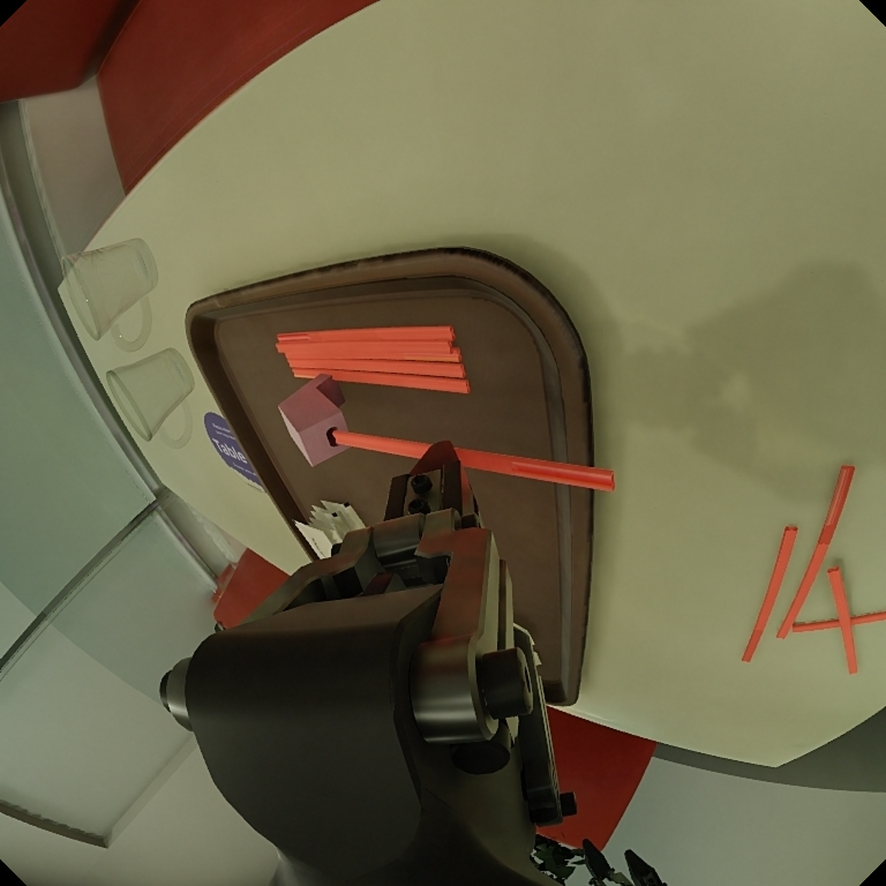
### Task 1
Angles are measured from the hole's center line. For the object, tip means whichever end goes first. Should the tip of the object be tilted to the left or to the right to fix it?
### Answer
The tip should be tilted to the right.
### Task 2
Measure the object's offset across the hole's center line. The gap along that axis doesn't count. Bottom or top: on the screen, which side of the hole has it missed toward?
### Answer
top
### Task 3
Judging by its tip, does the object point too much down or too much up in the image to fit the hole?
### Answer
down
